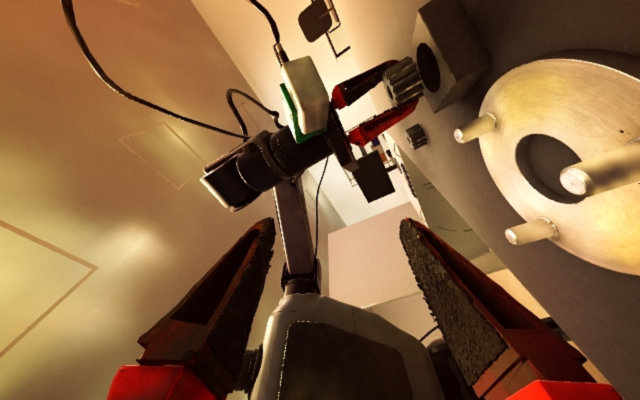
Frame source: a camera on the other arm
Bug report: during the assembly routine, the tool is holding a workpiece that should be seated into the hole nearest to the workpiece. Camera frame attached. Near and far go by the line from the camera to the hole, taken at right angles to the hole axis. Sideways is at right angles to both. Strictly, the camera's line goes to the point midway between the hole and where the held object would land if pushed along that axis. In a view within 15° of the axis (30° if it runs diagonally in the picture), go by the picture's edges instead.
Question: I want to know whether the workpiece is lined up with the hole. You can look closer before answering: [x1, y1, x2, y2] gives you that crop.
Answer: [360, 20, 460, 120]
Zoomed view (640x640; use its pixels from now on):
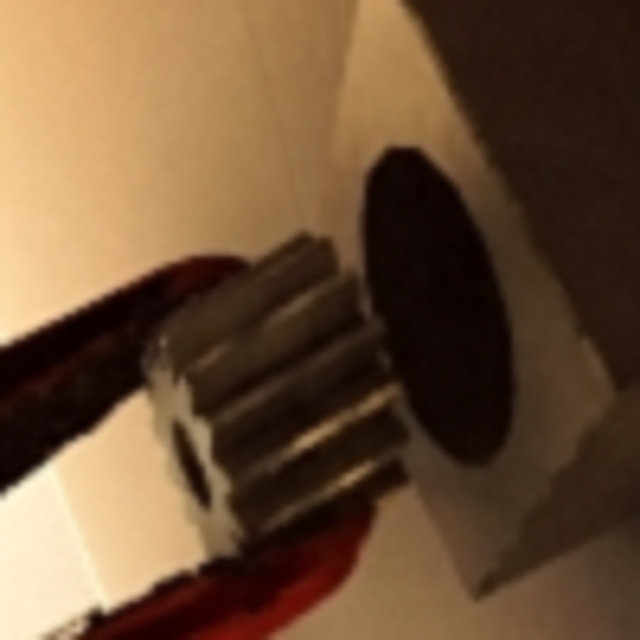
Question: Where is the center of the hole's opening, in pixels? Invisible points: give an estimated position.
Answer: (433, 316)
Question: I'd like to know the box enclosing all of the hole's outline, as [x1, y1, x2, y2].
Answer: [361, 146, 515, 467]
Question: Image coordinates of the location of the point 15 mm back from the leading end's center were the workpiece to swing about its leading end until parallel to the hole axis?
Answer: (256, 428)
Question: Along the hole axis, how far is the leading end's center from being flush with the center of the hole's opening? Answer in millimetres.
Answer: 8.3 mm
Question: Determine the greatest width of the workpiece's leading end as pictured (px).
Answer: 290 px
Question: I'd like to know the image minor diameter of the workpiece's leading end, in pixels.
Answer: 94 px
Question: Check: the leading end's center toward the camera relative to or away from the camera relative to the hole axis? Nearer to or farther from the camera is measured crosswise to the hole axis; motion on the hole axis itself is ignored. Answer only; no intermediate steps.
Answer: Away
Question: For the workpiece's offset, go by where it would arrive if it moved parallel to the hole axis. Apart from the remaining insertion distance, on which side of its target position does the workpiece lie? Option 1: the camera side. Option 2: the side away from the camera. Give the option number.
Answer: 2
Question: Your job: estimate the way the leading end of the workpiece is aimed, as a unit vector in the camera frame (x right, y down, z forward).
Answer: [0.86, -0.40, -0.31]
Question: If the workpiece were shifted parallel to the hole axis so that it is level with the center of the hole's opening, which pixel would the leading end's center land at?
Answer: (404, 340)
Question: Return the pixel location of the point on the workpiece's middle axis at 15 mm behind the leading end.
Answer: (255, 428)
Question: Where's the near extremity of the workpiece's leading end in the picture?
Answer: (396, 345)
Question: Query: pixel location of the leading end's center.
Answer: (350, 372)
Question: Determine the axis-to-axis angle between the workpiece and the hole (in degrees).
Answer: 0°
